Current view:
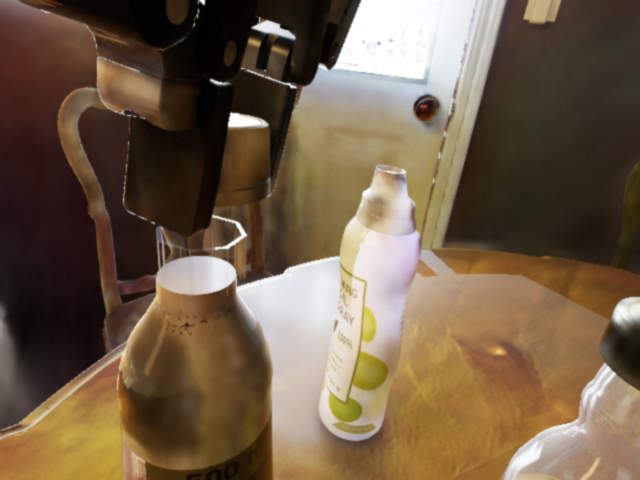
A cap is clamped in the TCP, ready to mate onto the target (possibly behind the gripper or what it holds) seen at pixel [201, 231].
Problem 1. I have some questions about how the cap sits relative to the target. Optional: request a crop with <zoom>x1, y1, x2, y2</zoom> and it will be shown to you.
<zoom>110, 130, 310, 330</zoom>
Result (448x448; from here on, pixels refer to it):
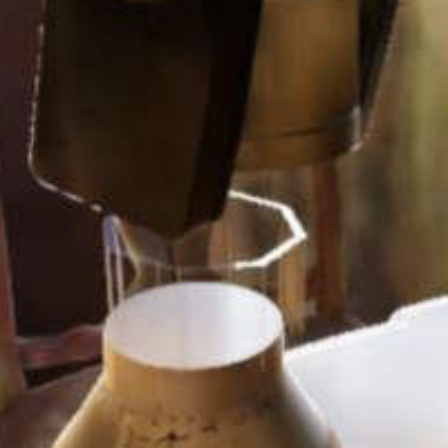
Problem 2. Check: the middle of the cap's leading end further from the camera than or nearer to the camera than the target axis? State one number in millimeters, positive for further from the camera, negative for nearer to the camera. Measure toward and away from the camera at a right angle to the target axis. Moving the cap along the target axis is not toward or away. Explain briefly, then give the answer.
Bottom at (232, 130), target at (205, 226)
Gap along the axis ≈ 15.2 mm
Pushed straight on, it lands at (232, 233)
Its miss has a component of 7.0 px nearer to the camera
Scale that way ≈ 2.95 px/mm
Offset = 7.0 / 2.95 = 2.4 mm
Answer: -2.4
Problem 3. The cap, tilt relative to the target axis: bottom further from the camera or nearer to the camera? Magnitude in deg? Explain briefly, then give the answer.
If it were straight, the cap would be seen about 72° from end-on
It's seen about 73° from end-on
Its rear end leans 73 - 72 = 1° further from the camera, so its bottom points nearer to the camera
Answer: 1 degree nearer
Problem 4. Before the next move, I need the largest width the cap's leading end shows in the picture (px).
262
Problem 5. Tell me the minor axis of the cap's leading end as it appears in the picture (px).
75
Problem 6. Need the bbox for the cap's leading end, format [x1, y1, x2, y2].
[96, 96, 358, 172]
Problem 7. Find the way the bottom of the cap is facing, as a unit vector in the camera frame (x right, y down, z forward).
[-0.09, 0.91, 0.40]
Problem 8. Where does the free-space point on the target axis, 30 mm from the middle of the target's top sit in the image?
(202, 11)
